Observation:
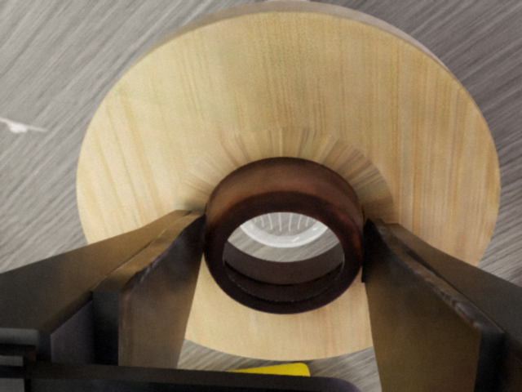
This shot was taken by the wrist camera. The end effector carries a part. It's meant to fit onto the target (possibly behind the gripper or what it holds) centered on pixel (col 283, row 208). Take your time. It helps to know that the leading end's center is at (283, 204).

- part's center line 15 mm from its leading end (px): (283, 233)
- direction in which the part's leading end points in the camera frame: [0.04, -0.55, 0.84]
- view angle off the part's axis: 34°
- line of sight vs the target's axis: 34°
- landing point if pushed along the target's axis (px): (283, 200)
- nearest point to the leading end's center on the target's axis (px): (283, 211)
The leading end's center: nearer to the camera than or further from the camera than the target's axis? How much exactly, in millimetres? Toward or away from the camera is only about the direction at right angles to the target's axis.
3.0 mm nearer
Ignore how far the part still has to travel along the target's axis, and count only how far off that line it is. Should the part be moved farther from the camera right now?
Yes
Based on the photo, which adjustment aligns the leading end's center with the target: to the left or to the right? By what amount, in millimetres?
0.1 mm right
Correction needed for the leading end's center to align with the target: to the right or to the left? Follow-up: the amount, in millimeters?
0.1 mm right
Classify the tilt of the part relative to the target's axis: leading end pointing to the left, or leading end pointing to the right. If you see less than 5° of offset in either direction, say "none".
none
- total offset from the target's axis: 3.0 mm
